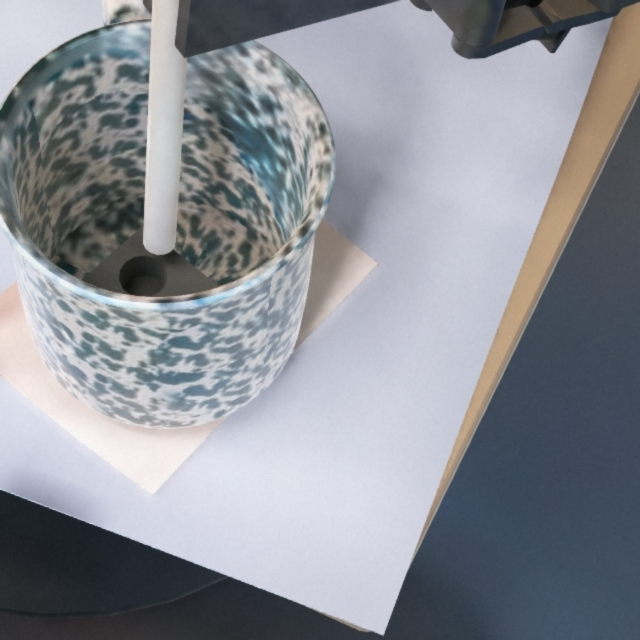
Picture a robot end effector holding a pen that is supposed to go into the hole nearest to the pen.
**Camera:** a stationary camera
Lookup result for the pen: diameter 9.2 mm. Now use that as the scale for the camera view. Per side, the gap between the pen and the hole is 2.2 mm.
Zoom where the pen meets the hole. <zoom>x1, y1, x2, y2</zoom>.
<zoom>30, 140, 240, 350</zoom>
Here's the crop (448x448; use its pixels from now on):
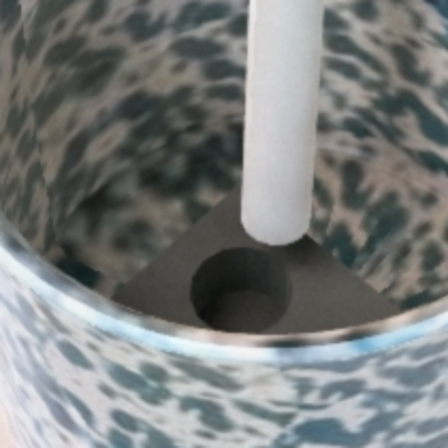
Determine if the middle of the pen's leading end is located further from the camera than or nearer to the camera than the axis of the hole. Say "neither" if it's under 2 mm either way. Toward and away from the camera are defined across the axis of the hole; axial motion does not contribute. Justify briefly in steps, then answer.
Lower end at (275, 226), hole at (241, 291)
Gap along the axis ≈ 5.1 mm
Pushed straight in, it lands at (276, 246)
Its miss has a component of 43.0 px further from the camera
Scale that way ≈ 6.48 px/mm
Offset = 43.0 / 6.48 = 6.6 mm
=> further
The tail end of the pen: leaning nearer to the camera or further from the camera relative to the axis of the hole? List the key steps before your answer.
If it were straight, the pen would be seen about 31° from end-on
It's seen about 37° from end-on
Its tail end leans 37 - 31 = 6° further from the camera, so its lower end points nearer to the camera
=> further
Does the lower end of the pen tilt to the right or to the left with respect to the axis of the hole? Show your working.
Lower end at (275, 226)
30 mm back along its center line: (282, 82)
If it were straight, that would be at (271, 102)
The difference has a component of 12.3 px to the right
At about 8.0 px/mm, that's 12.3 / 8.0 = 1.5 mm
Its tail end leans asin(1.5 / 30) = 3° that way, so its lower end points to the left
=> left
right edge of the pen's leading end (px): (307, 226)
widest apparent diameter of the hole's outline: 103 px
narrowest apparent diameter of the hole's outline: 88 px
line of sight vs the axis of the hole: 30°
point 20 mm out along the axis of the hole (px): (237, 211)
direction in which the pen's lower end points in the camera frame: [-0.10, 0.57, 0.81]
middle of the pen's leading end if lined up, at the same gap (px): (240, 271)
